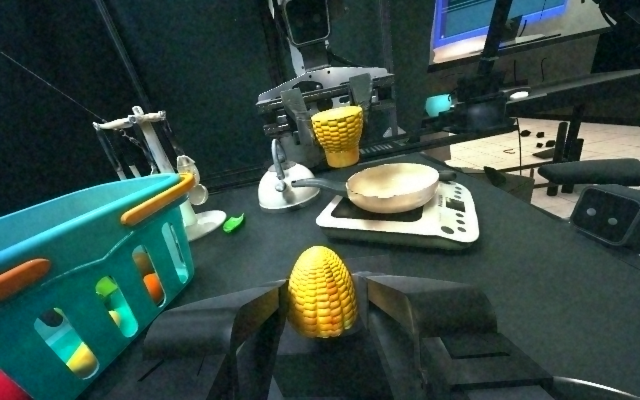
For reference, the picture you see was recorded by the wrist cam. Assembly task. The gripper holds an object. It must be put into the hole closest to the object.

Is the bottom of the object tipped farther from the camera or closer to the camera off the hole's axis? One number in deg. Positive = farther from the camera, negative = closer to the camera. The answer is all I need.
-8
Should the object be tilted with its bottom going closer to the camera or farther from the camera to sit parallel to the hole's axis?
farther
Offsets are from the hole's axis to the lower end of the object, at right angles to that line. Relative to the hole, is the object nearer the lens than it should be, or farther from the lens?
Nearer
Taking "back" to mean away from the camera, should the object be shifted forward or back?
back
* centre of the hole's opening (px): (339, 307)
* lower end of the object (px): (322, 310)
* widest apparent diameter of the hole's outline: 62 px
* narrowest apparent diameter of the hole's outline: 52 px
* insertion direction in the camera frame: [0.20, 0.90, 0.40]
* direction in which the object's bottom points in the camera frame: [0.08, 0.97, 0.25]
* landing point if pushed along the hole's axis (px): (330, 338)
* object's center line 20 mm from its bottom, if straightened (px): (314, 283)
